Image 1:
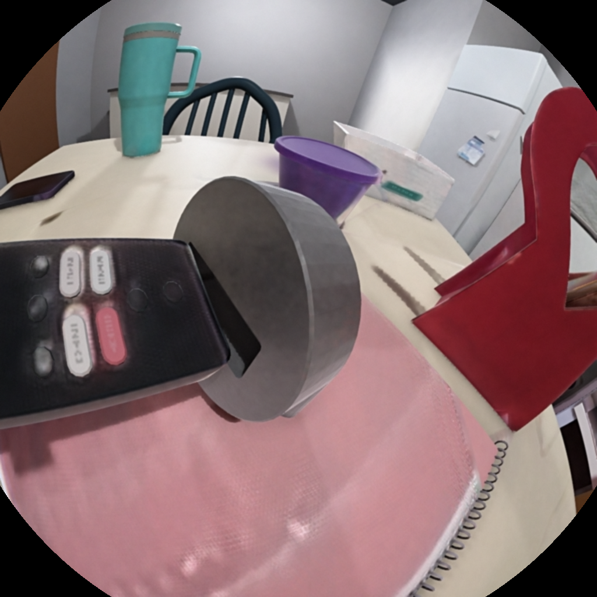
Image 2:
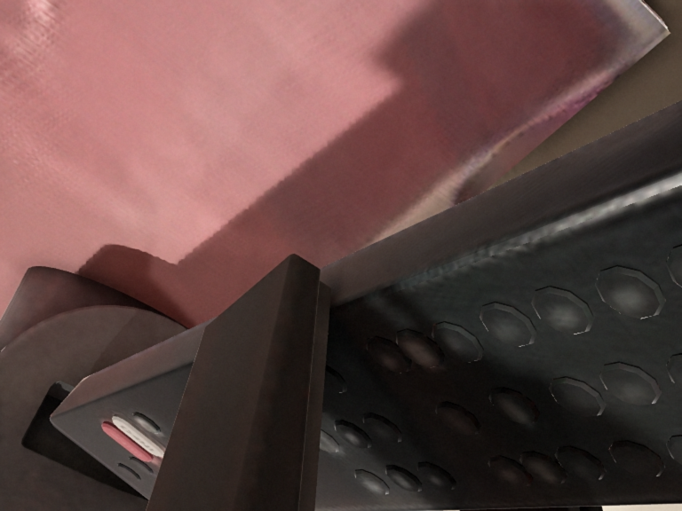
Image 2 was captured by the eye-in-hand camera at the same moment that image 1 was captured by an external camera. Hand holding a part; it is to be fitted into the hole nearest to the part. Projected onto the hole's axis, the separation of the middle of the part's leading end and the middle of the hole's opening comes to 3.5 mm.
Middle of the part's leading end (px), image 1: [200, 304]
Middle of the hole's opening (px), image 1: [210, 304]
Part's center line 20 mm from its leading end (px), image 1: [138, 312]
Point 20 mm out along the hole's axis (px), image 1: [150, 315]
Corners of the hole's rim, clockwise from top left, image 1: [190, 237], [264, 344], [240, 382], [178, 279]
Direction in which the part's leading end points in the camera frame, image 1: [0.63, -0.09, 0.77]
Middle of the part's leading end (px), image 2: [127, 448]
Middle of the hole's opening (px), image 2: [120, 448]
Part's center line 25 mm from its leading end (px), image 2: [167, 440]
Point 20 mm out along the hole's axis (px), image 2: [150, 438]
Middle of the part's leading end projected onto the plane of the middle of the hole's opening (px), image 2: [122, 450]
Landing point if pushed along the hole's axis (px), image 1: [209, 303]
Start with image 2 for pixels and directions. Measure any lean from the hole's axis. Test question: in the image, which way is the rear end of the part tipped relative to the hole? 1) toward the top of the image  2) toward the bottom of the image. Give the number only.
2
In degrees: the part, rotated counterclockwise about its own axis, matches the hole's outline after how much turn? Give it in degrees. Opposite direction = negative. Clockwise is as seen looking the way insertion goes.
13
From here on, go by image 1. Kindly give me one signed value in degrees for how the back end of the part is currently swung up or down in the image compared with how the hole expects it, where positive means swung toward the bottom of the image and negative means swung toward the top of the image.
-2°
